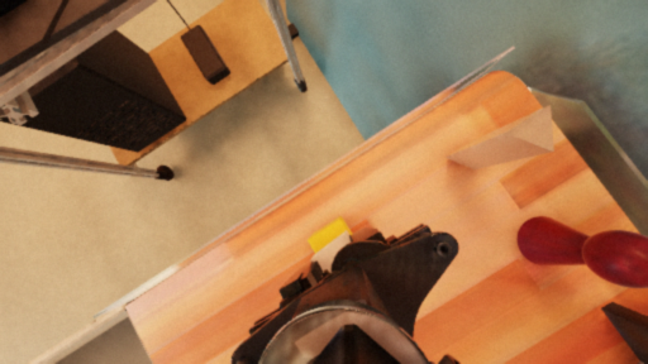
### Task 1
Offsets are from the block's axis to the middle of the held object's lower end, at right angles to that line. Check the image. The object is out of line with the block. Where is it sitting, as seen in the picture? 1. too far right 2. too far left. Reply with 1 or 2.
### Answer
1

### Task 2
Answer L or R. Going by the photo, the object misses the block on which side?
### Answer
R

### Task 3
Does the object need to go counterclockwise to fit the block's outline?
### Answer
No

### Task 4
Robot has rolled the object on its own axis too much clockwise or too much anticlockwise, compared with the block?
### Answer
anticlockwise

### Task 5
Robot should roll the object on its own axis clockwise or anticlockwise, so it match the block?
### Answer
clockwise

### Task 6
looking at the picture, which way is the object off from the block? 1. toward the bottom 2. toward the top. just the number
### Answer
1

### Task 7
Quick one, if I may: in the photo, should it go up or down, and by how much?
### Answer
Up, 6.9 mm
